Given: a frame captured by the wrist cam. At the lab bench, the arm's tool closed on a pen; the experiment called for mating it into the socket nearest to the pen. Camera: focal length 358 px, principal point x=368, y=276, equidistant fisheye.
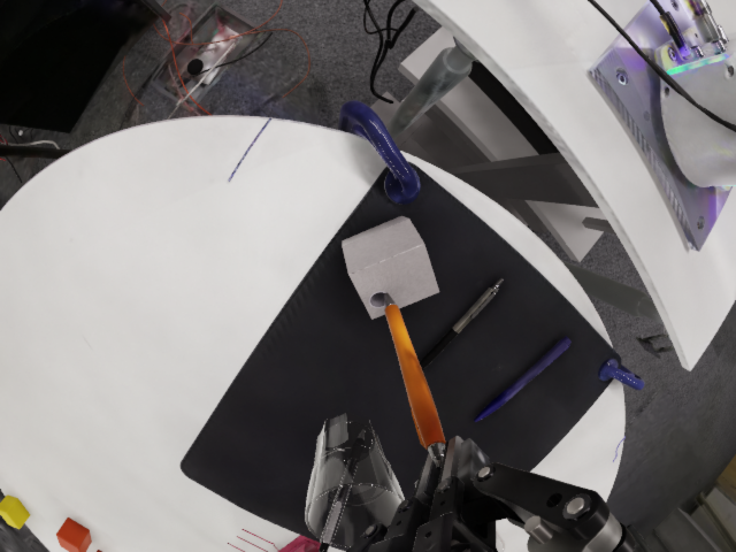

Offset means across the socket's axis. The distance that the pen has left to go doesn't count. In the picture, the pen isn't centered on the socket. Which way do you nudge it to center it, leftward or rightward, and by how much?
Leftward, 6 mm
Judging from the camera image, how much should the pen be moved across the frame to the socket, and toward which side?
6 mm toward the left
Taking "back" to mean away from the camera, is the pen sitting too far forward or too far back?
too far forward
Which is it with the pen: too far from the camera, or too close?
Too close to the camera, 4 mm.
